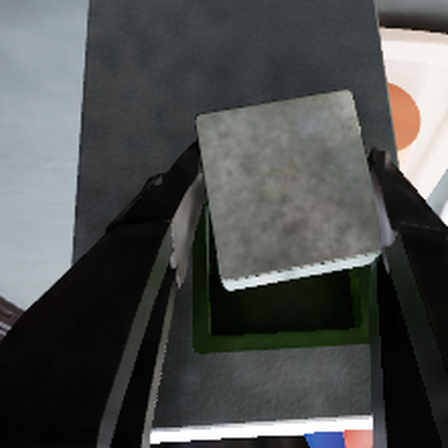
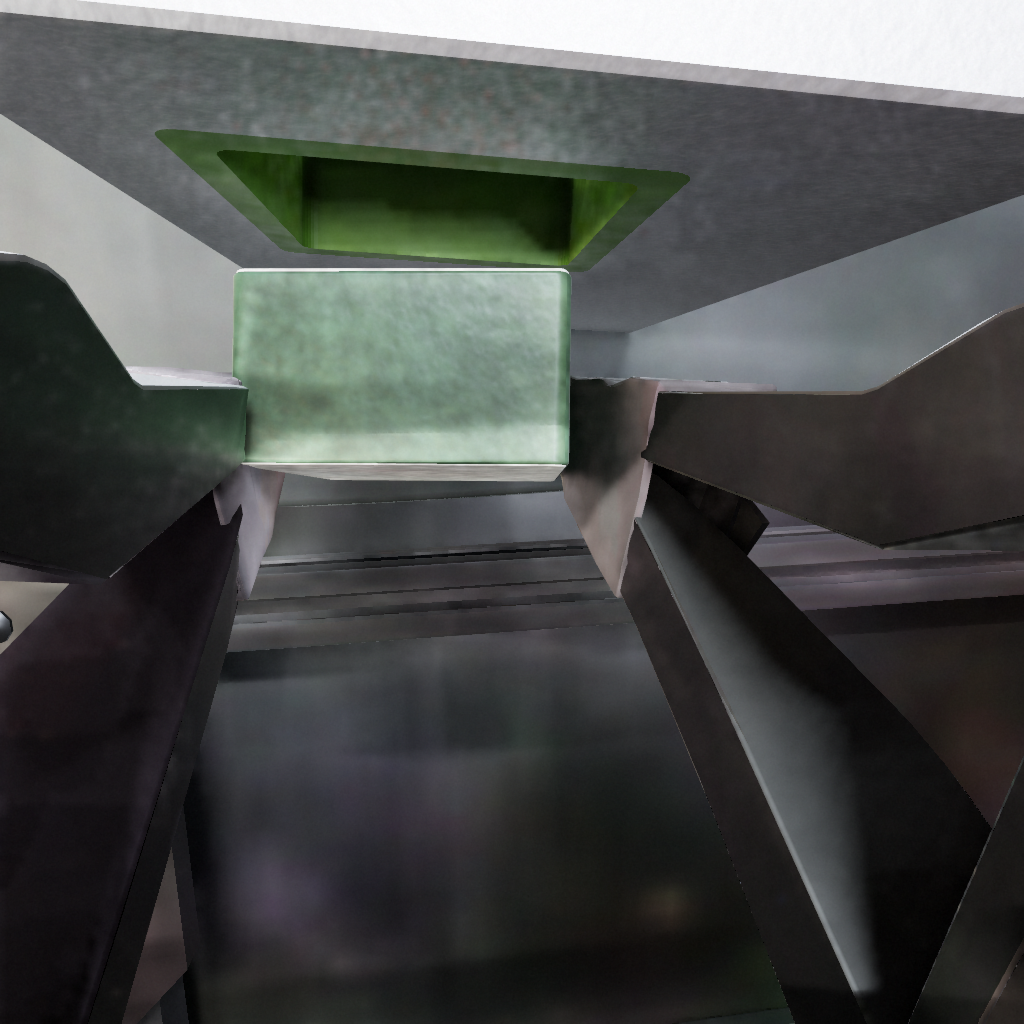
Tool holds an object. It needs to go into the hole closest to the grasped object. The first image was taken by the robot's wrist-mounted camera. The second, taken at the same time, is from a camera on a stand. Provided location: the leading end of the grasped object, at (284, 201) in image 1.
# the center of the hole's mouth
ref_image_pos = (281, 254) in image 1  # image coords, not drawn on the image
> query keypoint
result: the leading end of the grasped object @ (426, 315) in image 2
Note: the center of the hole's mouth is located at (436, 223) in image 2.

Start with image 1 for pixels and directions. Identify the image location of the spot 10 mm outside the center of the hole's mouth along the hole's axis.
(283, 241)
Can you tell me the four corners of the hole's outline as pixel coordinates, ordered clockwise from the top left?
(205, 185), (346, 179), (363, 328), (208, 336)
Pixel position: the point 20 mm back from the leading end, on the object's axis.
(288, 182)
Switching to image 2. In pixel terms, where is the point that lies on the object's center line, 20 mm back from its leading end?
(425, 466)
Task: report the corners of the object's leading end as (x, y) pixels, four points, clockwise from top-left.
(227, 263), (572, 262), (558, 349), (332, 348)
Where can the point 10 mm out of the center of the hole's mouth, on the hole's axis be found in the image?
(434, 313)
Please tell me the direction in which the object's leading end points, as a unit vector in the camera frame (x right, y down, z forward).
[0.01, -1.00, 0.00]
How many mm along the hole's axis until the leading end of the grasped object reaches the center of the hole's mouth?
9.1 mm
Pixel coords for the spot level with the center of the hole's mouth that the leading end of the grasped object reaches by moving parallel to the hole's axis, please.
(428, 243)
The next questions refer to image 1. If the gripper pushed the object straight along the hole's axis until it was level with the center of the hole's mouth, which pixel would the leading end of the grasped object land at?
(283, 213)
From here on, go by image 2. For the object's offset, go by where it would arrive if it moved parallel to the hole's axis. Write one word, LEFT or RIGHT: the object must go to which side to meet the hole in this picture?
RIGHT
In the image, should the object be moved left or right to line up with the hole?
Right
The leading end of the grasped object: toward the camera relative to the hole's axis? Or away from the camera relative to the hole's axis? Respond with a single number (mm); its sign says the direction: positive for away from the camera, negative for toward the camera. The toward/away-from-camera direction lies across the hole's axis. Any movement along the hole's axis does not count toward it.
10.6
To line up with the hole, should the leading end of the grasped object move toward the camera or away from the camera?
toward
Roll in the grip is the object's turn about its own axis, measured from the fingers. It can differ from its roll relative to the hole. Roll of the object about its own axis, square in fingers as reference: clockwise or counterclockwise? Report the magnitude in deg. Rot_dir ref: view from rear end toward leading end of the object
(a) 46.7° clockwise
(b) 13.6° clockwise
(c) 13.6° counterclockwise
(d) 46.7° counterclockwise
c
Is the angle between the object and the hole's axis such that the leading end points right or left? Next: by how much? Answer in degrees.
left, 1.1°
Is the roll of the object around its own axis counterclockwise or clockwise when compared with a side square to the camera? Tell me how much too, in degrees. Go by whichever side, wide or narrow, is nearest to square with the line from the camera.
counterclockwise, 8.9°
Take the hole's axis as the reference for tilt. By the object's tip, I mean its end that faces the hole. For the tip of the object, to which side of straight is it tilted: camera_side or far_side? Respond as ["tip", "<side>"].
["tip", "far_side"]
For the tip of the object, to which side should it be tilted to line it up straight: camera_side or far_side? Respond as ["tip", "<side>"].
["tip", "camera_side"]
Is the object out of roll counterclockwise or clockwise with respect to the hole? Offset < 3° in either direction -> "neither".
counterclockwise
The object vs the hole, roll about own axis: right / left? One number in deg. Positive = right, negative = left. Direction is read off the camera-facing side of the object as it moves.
-7.4
